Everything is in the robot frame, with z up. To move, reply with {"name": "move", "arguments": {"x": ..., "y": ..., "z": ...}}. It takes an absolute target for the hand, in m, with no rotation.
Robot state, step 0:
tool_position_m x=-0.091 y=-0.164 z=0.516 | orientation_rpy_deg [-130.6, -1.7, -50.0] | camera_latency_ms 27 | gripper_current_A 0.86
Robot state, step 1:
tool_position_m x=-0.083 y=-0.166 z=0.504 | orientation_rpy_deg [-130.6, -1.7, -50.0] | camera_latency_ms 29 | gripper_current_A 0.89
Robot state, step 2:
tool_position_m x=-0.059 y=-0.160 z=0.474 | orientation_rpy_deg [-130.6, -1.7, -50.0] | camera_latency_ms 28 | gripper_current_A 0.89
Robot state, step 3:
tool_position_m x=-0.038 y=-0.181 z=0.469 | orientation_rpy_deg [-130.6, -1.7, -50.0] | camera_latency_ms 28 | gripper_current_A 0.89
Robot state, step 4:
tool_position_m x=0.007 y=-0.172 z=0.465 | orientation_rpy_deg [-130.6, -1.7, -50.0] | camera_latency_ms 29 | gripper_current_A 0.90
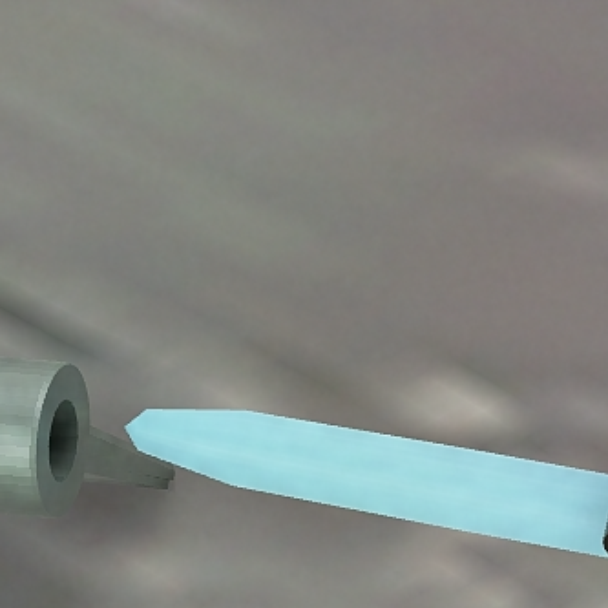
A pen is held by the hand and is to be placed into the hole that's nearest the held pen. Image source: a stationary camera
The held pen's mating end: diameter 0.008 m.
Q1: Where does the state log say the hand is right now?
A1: x=0.007 y=-0.172 z=0.465
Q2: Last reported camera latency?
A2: 29 ms
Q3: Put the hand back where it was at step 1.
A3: {"name": "move", "arguments": {"x": -0.083, "y": -0.166, "z": 0.504}}
